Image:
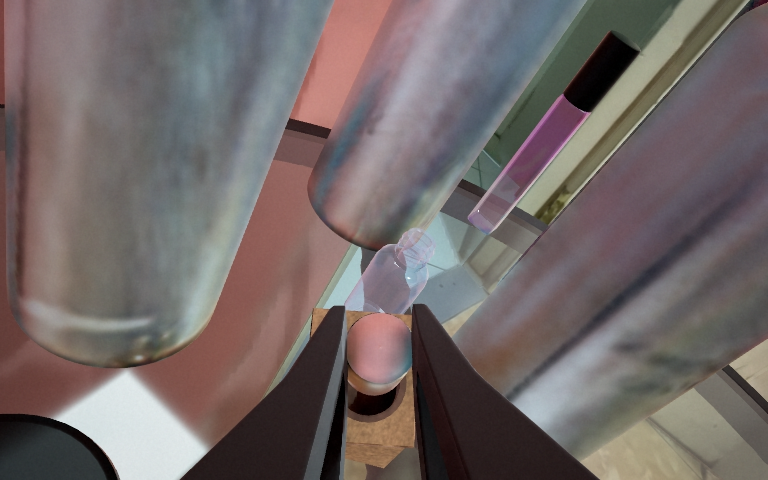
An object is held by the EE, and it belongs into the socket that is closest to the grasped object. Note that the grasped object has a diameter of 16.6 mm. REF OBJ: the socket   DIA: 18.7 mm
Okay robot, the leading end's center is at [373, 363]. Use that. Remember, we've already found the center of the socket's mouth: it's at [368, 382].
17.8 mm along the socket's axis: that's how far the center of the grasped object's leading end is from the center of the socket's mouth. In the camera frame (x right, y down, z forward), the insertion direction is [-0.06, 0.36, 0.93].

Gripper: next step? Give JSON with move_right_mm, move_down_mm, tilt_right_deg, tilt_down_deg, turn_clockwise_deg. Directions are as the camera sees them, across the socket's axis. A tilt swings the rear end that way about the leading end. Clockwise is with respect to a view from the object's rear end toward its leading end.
{"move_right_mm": -0.9, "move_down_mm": 2.9, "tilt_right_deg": -2, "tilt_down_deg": 1, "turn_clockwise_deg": 0}
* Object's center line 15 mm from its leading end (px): [378, 352]
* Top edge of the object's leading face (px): [374, 332]
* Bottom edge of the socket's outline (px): [368, 415]
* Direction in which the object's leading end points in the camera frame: [-0.08, 0.38, 0.92]
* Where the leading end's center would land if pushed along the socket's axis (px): [371, 372]
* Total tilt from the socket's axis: 2°
